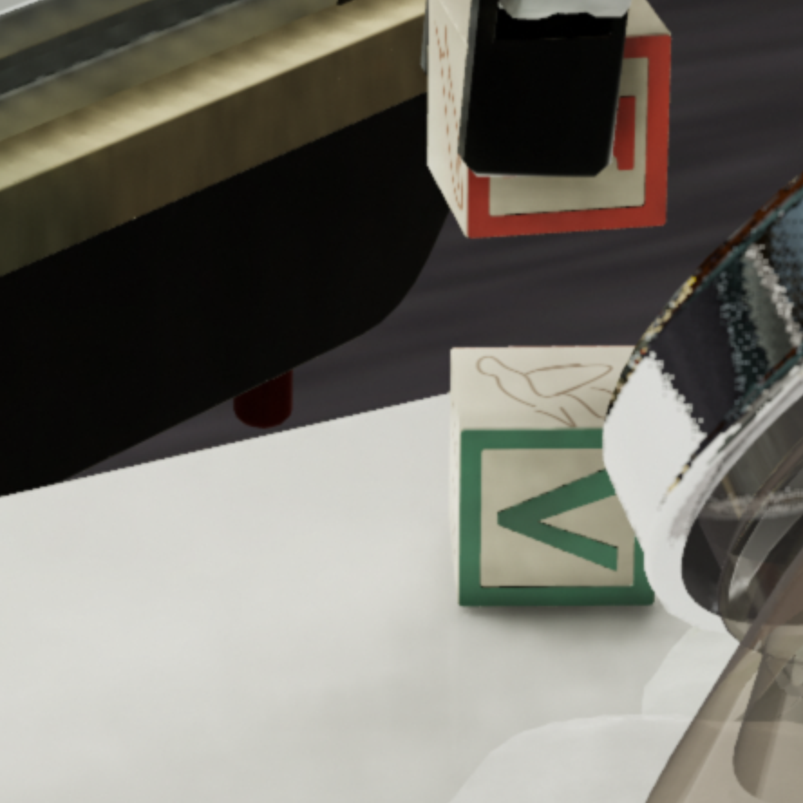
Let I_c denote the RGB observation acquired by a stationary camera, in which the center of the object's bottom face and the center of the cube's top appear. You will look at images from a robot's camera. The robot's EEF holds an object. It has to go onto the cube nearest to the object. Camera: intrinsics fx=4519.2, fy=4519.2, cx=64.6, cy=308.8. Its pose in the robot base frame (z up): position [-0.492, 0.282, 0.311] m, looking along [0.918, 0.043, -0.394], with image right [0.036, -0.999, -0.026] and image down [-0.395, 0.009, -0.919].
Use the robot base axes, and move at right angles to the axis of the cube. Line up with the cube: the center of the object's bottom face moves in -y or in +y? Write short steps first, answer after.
Move right ≈ 1.8 mm, along [-0.07, -1.00, 0.00]
Move away from the camera ≈ 1.4 mm, along [1.00, -0.07, 0.00]
y: 1.8 × -1.0 + 1.4 × -0.07 = -1.9 mm
Answer: -y
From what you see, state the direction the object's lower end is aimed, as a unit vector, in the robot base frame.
[-0.01, 0.00, -1.00]
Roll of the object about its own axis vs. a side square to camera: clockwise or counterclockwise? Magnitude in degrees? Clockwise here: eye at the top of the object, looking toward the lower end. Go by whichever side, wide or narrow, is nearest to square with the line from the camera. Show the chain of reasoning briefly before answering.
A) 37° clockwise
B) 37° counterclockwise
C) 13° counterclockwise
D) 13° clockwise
Across its lower end, its midline runs from (445, 202) to (642, 189)
Square to the camera, that would run from (444, 194) to (645, 197)
So it's rolled about 13° counterclockwise
Answer: C
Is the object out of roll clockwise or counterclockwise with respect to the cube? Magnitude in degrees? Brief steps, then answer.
Across its lower end, its midline runs from (445, 202) to (642, 189)
Matched to the cube, that would run from (444, 196) to (645, 194)
So it's rolled about 9° counterclockwise
Answer: Counterclockwise, 9°
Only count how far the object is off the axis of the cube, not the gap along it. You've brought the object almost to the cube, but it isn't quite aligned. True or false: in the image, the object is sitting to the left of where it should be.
True
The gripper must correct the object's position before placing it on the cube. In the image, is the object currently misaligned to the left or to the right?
To the left
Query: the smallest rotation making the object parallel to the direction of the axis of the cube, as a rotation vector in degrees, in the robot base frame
[0, -1, 0]
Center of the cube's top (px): (553, 385)
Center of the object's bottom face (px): (544, 195)
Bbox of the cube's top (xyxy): [449, 344, 661, 429]
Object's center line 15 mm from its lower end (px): (546, 100)
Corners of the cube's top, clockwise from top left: (449, 345), (644, 344), (661, 427), (458, 429)
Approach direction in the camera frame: [0.03, 0.92, 0.39]
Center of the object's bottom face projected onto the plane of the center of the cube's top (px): (541, 389)
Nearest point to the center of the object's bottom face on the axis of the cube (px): (556, 192)
